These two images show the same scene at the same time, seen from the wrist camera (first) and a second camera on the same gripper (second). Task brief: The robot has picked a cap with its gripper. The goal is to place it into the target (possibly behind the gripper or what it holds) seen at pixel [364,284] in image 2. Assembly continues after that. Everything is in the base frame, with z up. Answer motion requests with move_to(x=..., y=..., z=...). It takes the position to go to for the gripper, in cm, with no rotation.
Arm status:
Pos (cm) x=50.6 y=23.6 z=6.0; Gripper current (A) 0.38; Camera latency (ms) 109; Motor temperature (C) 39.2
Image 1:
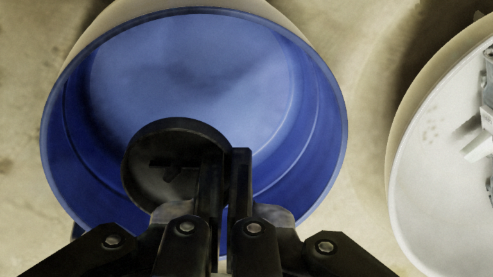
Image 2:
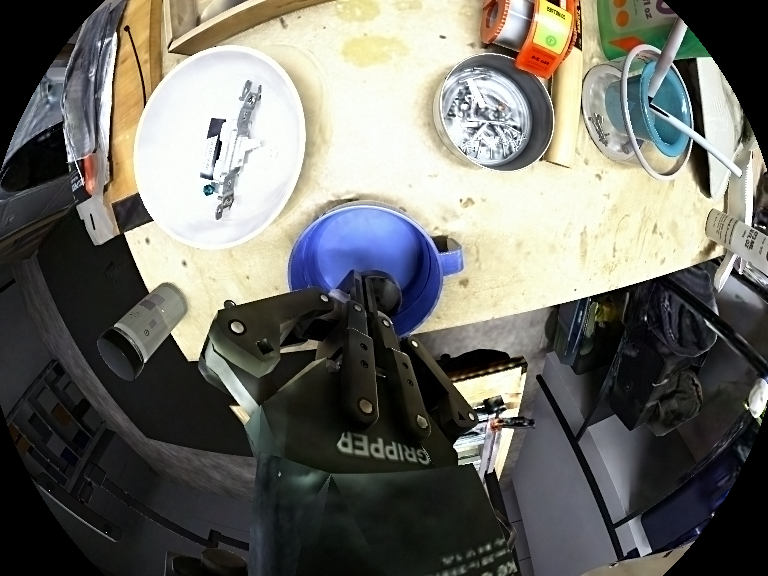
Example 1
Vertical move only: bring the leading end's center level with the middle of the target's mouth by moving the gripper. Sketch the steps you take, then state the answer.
Now at x=50.6 y=23.6 z=6.0
Move by x=0.0 y=0.0 z=-0.6
x: 50.6 + 0.0 = 50.6
y: 23.6 + 0.0 = 23.6
z: 6.0 - 0.6 = 5.4
Answer: move_to(x=50.6, y=23.6, z=5.4)
